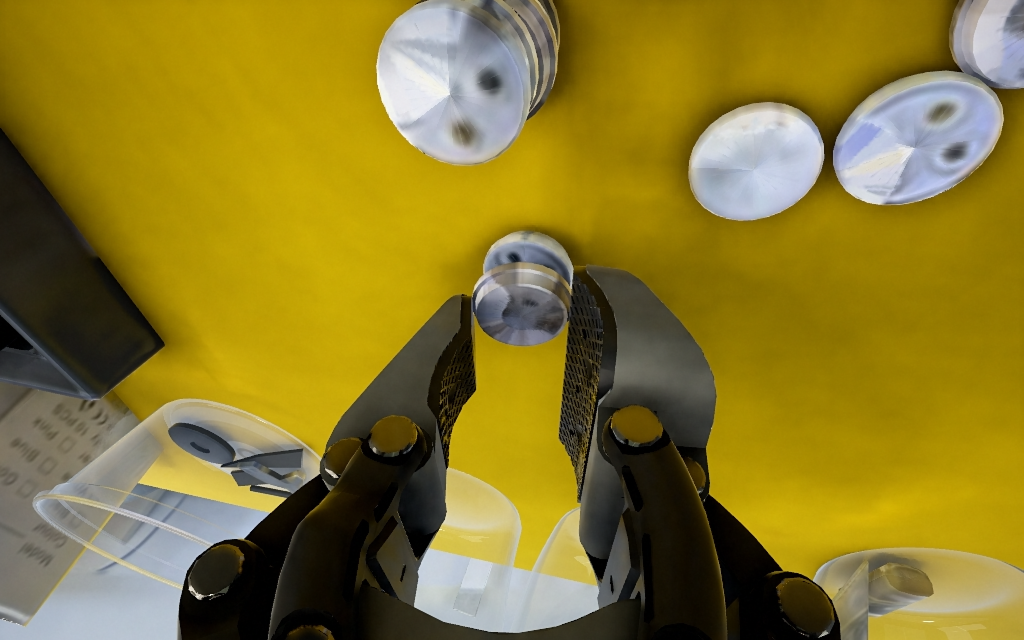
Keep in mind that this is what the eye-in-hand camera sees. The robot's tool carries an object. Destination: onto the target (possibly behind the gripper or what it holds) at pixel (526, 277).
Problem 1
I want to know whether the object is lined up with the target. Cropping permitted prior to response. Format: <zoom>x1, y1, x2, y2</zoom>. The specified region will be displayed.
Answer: <zoom>480, 160, 660, 340</zoom>
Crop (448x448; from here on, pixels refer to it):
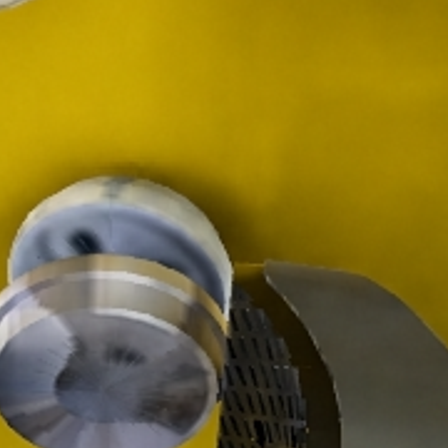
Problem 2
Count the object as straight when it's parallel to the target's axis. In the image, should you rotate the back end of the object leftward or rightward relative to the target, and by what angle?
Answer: Leftward, 11°
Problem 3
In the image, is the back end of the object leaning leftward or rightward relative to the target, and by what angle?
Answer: Rightward, 11°
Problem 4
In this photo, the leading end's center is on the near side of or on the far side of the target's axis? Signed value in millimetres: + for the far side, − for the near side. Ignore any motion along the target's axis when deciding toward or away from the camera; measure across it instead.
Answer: -4
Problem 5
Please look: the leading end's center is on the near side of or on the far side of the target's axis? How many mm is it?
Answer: Near side, 4 mm
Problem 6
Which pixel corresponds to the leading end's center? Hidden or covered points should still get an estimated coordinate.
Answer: [105, 345]
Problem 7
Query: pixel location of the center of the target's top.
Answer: [116, 293]
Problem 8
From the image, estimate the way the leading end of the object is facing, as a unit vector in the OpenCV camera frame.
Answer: [0.05, -0.74, 0.68]
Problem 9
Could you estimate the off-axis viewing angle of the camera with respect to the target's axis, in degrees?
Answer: 42°
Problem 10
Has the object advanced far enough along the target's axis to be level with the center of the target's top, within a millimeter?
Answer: No
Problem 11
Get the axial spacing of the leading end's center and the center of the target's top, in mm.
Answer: 13 mm
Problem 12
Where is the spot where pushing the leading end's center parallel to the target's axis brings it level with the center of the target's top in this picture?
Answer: [130, 268]
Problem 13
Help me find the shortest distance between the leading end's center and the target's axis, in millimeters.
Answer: 4 mm
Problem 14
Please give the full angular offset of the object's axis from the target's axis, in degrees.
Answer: 11°
